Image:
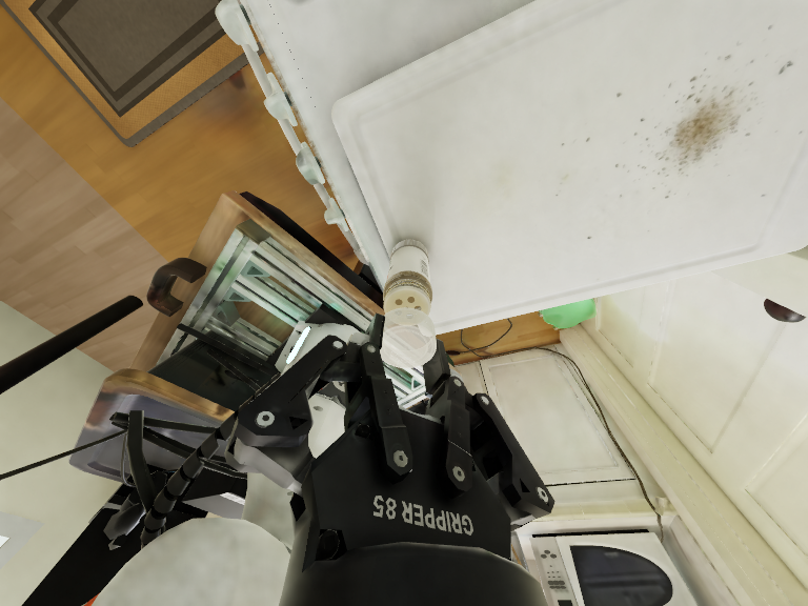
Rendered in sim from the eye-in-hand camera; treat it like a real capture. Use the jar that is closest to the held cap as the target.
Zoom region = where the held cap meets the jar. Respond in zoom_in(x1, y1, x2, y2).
zoom_in(340, 240, 450, 350)
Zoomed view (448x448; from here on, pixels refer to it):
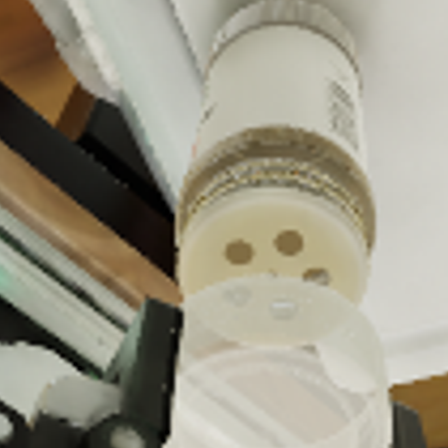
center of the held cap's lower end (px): (268, 369)
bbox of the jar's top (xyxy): [177, 194, 370, 351]
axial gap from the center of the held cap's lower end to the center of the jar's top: 23 mm
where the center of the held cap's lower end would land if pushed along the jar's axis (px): (271, 297)
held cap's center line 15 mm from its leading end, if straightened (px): (266, 426)
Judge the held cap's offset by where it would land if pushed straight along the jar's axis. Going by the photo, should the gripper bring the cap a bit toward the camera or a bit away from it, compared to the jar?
A bit toward the camera, 5 mm.
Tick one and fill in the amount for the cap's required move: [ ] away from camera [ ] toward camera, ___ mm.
Toward camera, 5 mm
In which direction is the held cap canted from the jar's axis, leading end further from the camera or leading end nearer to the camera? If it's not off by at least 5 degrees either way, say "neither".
neither
